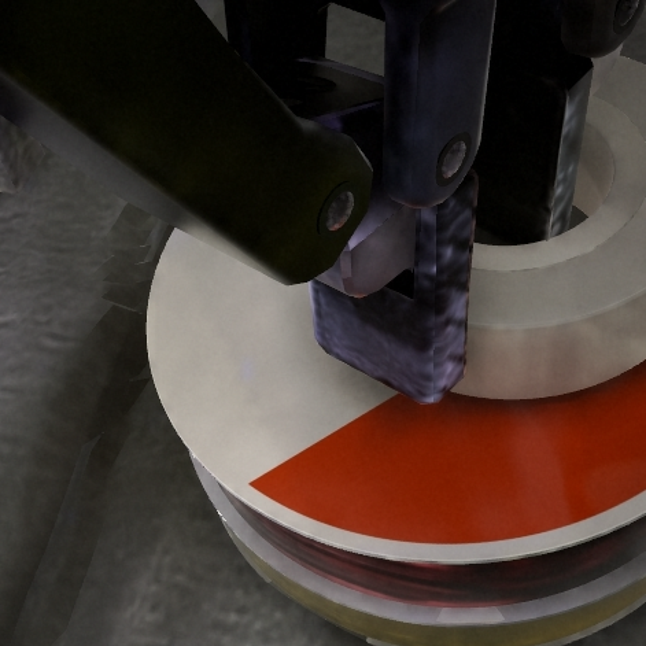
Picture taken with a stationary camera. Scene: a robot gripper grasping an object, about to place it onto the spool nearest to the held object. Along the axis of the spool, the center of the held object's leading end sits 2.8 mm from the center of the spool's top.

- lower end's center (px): (510, 255)
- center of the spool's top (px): (433, 280)
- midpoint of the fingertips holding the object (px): (436, 305)
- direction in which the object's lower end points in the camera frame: [0.31, 0.52, 0.80]
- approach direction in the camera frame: [0.29, 0.53, 0.80]
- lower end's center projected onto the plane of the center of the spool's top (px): (510, 266)

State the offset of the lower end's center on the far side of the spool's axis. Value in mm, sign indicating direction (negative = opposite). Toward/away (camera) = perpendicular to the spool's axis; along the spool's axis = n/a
+2.3

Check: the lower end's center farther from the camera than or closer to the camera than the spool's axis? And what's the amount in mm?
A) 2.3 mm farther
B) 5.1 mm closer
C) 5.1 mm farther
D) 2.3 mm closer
A

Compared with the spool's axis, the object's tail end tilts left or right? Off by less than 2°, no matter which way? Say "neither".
neither

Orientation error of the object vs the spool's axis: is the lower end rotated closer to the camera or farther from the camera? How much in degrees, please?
1° farther
